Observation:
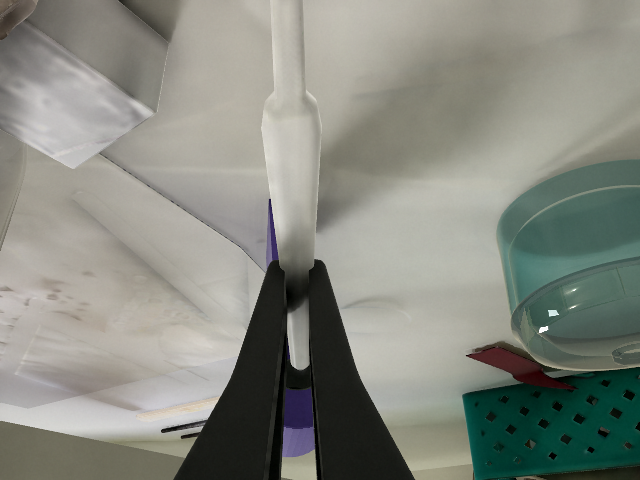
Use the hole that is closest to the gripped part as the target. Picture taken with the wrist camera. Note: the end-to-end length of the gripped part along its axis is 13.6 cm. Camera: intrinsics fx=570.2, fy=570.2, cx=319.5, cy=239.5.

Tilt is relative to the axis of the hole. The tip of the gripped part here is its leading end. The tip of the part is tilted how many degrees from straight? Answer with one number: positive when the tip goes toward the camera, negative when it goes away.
+6°
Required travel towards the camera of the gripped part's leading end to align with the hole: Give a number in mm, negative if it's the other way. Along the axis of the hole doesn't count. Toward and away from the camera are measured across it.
-2
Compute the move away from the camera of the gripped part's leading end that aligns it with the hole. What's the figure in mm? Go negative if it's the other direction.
2
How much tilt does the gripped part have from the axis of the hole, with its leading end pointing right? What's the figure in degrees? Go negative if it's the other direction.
7
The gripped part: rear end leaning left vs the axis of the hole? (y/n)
yes
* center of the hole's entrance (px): [297, 374]
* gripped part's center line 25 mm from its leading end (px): [299, 323]
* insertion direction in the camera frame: [-0.10, 0.51, 0.85]
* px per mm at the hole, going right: 3.2
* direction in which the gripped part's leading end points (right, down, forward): [-0.01, 0.62, 0.79]
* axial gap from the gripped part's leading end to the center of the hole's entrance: 13 mm
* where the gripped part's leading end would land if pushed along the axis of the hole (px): [297, 379]
